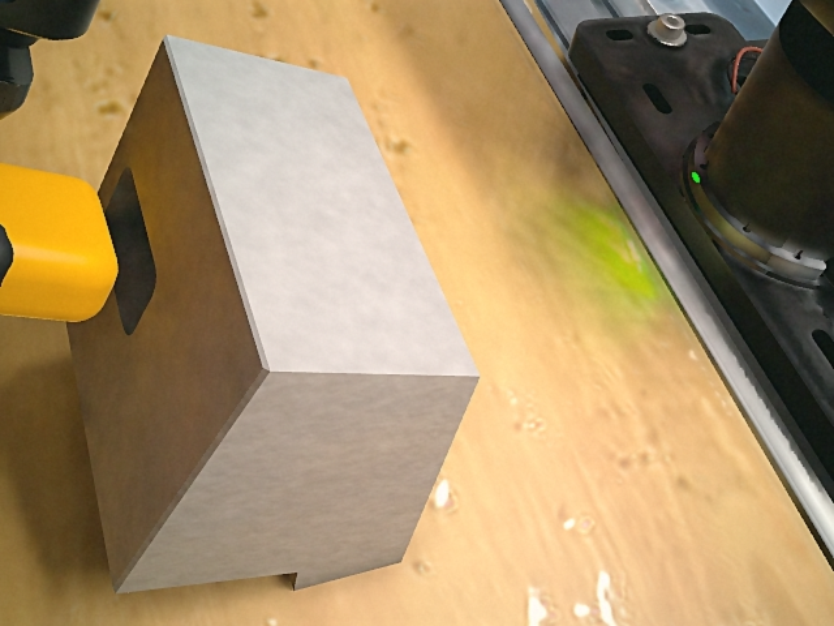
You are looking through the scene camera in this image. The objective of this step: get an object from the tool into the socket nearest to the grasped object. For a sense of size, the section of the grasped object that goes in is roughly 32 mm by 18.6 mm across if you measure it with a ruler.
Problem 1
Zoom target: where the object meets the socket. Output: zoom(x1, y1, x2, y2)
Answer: zoom(0, 90, 360, 450)
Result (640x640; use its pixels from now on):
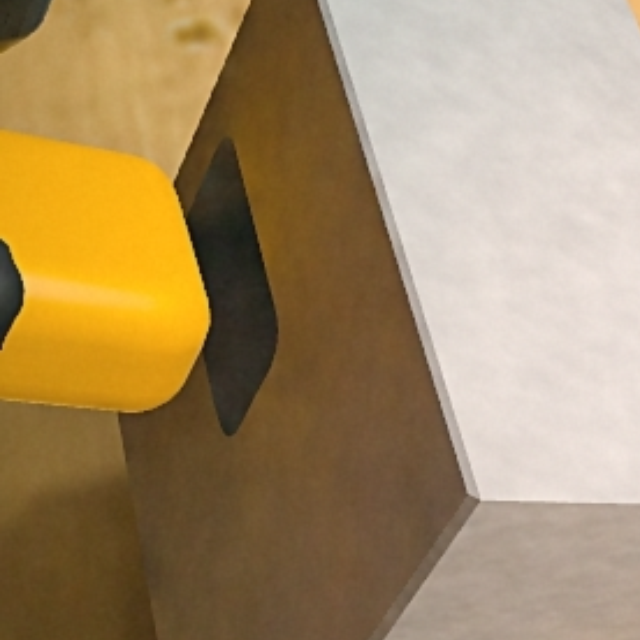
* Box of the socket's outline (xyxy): [177, 121, 283, 454]
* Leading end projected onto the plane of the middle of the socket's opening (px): (227, 292)
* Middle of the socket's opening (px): (226, 285)
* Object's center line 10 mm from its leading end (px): (91, 275)
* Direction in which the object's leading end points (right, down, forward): [0.78, 0.11, 0.62]
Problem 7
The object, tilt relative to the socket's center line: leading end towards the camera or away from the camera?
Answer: Away
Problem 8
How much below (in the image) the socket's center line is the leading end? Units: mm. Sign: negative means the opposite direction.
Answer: +0.8
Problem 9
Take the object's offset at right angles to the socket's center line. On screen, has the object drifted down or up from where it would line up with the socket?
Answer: Down
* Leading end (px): (181, 288)
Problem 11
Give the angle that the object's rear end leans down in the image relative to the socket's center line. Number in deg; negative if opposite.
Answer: -3
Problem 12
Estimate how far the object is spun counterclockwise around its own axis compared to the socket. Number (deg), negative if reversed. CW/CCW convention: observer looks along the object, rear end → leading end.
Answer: +7
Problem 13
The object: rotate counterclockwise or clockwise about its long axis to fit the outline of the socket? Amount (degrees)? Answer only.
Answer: 7° clockwise
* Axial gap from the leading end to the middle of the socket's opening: 5.2 mm
